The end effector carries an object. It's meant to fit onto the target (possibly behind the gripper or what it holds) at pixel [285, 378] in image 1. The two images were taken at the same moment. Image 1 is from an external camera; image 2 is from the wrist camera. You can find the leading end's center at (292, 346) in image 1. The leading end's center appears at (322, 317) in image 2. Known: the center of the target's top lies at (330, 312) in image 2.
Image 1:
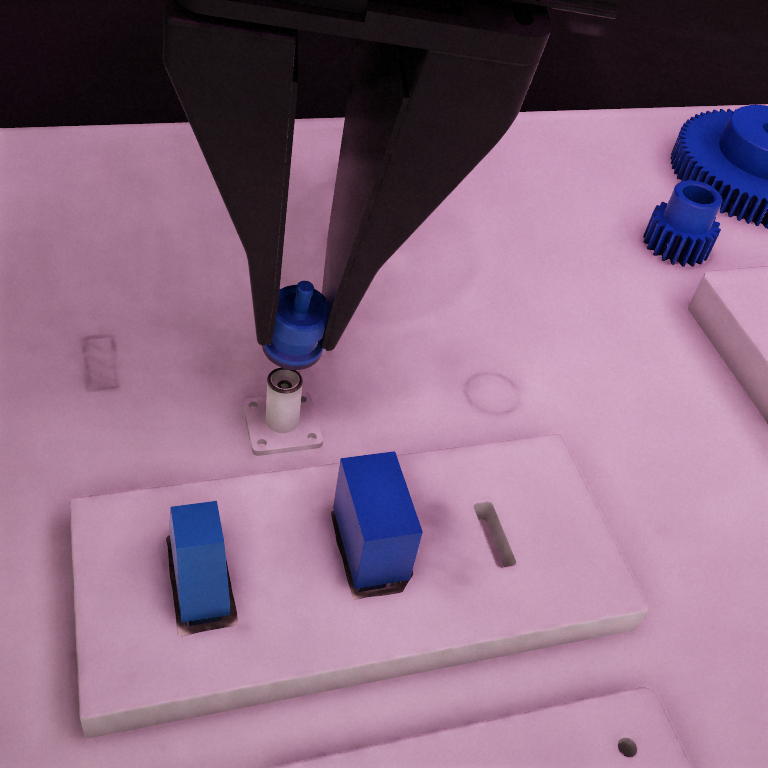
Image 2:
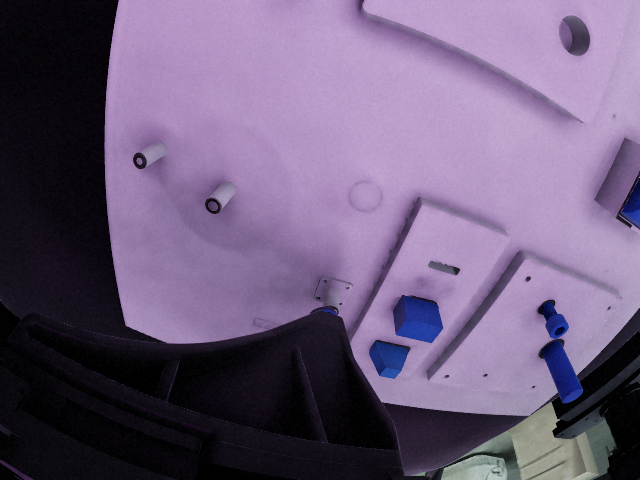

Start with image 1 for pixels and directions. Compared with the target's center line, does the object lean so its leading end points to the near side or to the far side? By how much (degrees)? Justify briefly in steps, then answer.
Leading end at (292, 346)
20 mm back along its center line: (304, 292)
If it were straight, that would be at (296, 281)
The difference has a component of 9.2 px to the near side
At about 3.0 px/mm, that's 9.2 / 3.0 = 3.1 mm
Its rear end leans asin(3.1 / 20) = 9° that way, so its leading end points to the far side
=> 9 degrees to the far side
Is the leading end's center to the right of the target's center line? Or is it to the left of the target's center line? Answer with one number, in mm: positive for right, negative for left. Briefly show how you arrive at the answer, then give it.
Leading end at (292, 346), target at (285, 378)
Gap along the axis ≈ 6.7 mm
Pushed straight on, it lands at (290, 366)
Its miss has a component of 5.0 px right
Scale that way ≈ 4.21 px/mm
Offset = 5.0 / 4.21 = 1.2 mm
=> 1.2
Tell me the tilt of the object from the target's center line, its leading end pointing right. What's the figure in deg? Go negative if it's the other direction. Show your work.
Leading end at (292, 346)
20 mm back along its center line: (304, 292)
If it were straight, that would be at (296, 281)
The difference has a component of 8.0 px right
At about 4.6 px/mm, that's 8.0 / 4.6 = 1.7 mm
Its rear end leans asin(1.7 / 20) = 5° that way, so its leading end points left
=> -5
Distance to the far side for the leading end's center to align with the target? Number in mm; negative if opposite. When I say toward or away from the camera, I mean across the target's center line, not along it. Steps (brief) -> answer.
Image 1: leading end at (292, 346), target at (285, 378)
Image 2: leading end at (322, 317), target at (330, 312)
Let g be the gap along the axis, d the offset away from image 1's camera, and s the offset to the right in image 1
s ≈ 1.2 mm
In image 1 it looks 7.7 mm out along the axis: 0.69 g + 0.72 d = 7.7
In image 2 it looks 2.6 mm out along the axis: 0.7 g - 0.32 d - 0.64 s = 2.6
Solving: g = 6.7 mm, d = 4.2 mm
=> -4.2
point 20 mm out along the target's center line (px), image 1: (289, 316)
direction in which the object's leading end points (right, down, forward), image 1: [-0.21, 0.56, 0.80]
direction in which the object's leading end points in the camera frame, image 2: [-0.08, -0.52, 0.85]
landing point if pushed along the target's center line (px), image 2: (324, 307)
